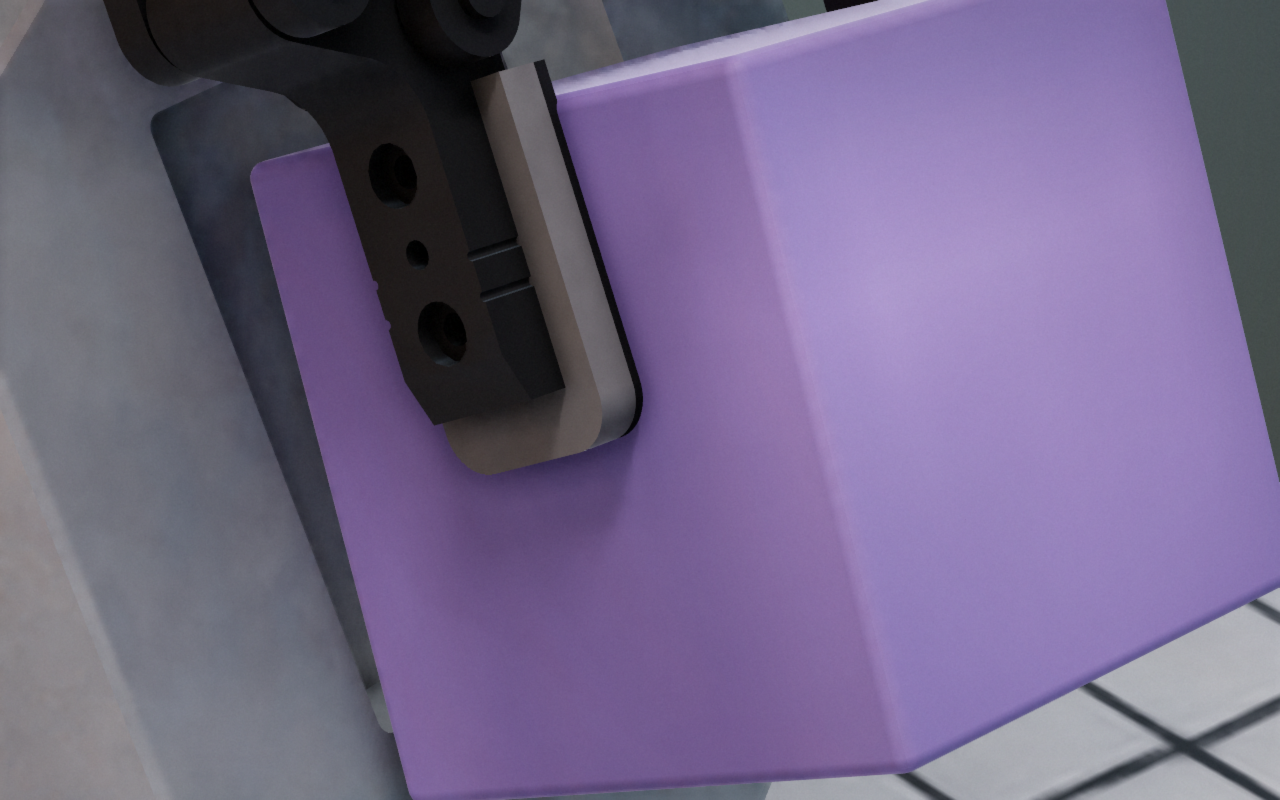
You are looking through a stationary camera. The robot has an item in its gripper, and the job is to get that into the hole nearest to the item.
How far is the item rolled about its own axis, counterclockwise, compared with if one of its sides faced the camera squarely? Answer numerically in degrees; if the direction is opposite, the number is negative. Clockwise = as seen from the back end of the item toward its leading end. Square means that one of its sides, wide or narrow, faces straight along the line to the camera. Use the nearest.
8
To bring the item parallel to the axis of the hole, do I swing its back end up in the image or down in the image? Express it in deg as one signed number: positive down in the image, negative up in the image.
-1
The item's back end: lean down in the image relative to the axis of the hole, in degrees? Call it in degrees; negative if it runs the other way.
1
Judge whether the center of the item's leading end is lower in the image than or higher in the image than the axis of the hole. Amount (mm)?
Lower, 12.0 mm
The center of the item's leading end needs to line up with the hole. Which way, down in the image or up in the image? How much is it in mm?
Up, 12.0 mm
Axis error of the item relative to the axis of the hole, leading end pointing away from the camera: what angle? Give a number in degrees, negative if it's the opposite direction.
0
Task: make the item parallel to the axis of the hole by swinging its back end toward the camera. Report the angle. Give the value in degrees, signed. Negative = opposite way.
0
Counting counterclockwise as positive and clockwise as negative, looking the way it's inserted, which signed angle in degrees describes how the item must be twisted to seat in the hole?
8°
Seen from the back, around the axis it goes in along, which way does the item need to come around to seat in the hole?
Counterclockwise
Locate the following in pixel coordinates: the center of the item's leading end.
(546, 410)
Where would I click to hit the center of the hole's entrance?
(482, 313)
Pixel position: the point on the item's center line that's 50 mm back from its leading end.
(887, 358)
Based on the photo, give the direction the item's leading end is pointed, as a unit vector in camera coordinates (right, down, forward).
[-0.72, 0.11, 0.68]
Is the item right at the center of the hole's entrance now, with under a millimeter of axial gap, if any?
No
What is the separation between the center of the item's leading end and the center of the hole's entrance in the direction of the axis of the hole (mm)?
7.6 mm
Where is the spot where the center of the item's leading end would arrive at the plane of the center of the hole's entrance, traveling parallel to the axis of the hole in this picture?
(499, 418)
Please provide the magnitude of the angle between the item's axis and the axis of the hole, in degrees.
1°
